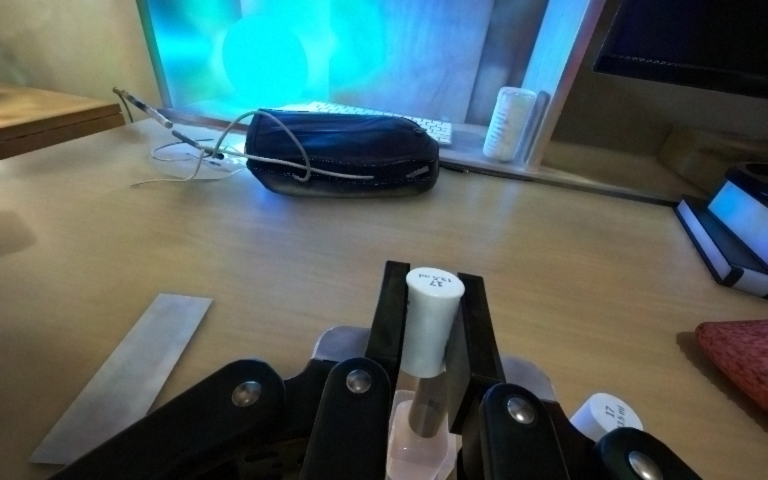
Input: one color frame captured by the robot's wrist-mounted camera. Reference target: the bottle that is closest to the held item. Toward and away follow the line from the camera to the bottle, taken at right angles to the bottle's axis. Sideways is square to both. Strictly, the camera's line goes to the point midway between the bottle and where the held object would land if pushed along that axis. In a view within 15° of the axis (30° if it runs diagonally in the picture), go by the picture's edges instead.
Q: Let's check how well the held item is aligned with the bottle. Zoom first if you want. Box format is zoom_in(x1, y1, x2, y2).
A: zoom_in(290, 220, 530, 460)
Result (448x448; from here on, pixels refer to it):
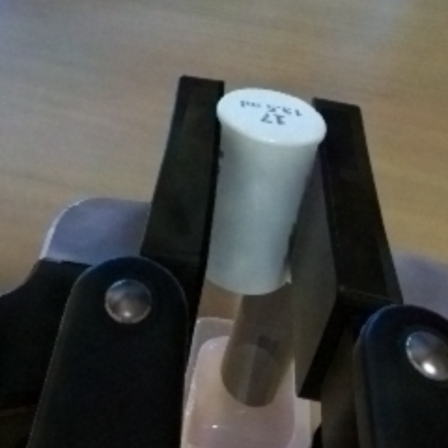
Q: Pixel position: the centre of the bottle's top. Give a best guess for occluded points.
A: (276, 307)
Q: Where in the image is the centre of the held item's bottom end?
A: (240, 256)
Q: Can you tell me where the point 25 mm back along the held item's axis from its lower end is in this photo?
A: (268, 126)
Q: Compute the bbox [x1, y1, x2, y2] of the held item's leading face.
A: [189, 222, 291, 296]
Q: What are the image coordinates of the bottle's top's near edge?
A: (266, 338)
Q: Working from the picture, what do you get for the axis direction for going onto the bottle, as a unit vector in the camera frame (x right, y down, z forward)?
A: [-0.12, 0.82, 0.56]
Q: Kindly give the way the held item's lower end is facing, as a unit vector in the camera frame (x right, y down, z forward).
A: [-0.14, 0.92, 0.36]
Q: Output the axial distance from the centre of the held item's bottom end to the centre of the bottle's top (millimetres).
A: 18.0 mm
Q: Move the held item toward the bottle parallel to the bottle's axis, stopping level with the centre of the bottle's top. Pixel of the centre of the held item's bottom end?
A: (222, 316)
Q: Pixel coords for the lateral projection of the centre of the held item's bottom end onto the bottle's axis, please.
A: (298, 248)
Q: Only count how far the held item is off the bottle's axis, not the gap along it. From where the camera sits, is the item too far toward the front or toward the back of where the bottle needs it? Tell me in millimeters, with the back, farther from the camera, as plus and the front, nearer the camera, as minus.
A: -6.1 mm
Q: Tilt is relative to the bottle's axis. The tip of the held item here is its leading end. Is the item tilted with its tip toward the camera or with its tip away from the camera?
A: It's tilted 12° with its tip toward the camera.
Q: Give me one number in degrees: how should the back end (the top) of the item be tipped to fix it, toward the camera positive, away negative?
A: +12°
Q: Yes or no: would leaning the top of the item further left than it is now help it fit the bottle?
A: no
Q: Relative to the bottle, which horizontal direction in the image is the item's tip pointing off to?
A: Right
